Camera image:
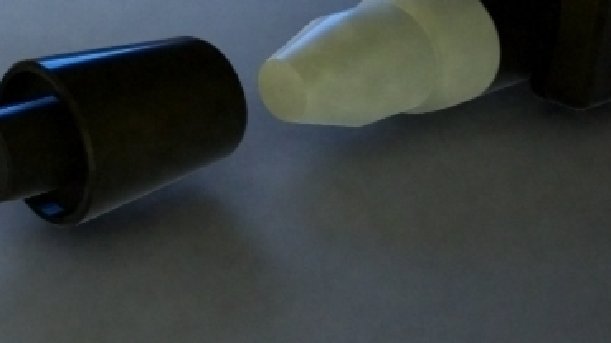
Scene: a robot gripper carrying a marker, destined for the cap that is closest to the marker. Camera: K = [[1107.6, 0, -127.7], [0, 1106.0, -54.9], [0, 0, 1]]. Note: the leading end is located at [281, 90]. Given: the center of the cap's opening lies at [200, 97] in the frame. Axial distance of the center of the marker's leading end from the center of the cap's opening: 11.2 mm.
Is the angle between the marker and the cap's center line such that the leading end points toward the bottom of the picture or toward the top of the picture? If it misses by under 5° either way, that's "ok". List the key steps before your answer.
Leading end at [281, 90]
30 mm back along its center line: [447, 36]
If it were straight, that would be at [445, 41]
The difference has a component of 4.3 px toward the top of the picture
At about 7.64 px/mm, that's 4.3 / 7.64 = 0.6 mm
Its tail end leans asin(0.6 / 30) = 1° that way, so its leading end points toward the bottom of the picture
Answer: ok

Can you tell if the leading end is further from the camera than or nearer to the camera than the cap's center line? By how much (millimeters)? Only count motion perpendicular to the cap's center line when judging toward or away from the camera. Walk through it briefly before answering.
Leading end at [281, 90], cap at [200, 97]
Gap along the axis ≈ 11.2 mm
Pushed straight in, it lands at [212, 110]
Its miss has a component of 7.5 px nearer to the camera
Scale that way ≈ 5.4 px/mm
Offset = 7.5 / 5.4 = 1.4 mm
Answer: Nearer, 1.4 mm

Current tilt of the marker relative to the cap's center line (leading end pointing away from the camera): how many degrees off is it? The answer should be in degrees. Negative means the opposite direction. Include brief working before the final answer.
Leading end at [281, 90]
30 mm back along its center line: [447, 36]
If it were straight, that would be at [445, 41]
The difference has a component of 3.9 px nearer to the camera
At about 6.28 px/mm, that's 3.9 / 6.28 = 0.6 mm
Its tail end leans asin(0.6 / 30) = 1° that way, so its leading end points further from the camera
Answer: +1

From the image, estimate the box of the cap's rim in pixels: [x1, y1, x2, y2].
[159, 38, 244, 157]

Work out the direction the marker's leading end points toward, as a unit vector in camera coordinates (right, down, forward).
[-0.89, 0.19, -0.41]
